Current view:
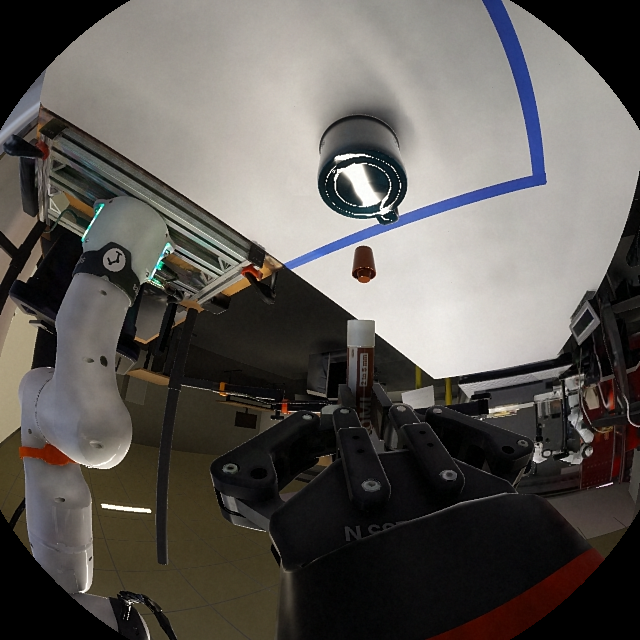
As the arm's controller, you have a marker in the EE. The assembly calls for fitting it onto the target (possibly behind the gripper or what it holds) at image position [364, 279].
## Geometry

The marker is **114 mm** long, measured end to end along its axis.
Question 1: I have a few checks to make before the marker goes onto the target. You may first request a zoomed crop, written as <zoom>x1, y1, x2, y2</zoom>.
<zoom>300, 220, 440, 360</zoom>
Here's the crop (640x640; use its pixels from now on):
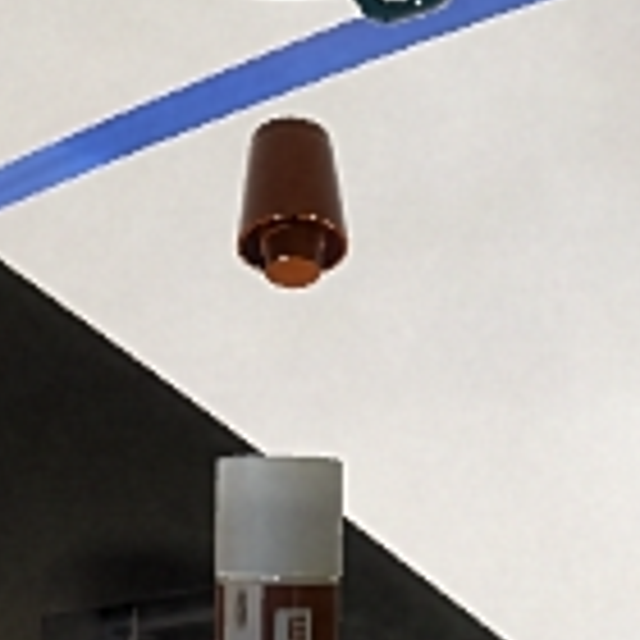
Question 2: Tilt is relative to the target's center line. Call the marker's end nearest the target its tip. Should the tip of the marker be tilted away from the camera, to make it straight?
Yes
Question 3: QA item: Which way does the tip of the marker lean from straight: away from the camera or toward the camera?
The tip leans 21° toward the camera.
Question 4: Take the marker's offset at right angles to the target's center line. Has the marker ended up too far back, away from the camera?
No
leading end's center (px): [280, 459]
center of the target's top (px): [293, 273]
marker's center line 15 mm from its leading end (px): [278, 565]
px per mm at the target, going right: 6.1
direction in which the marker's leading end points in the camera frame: [0.02, -1.00, 0.07]
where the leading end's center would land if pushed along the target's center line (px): [280, 242]
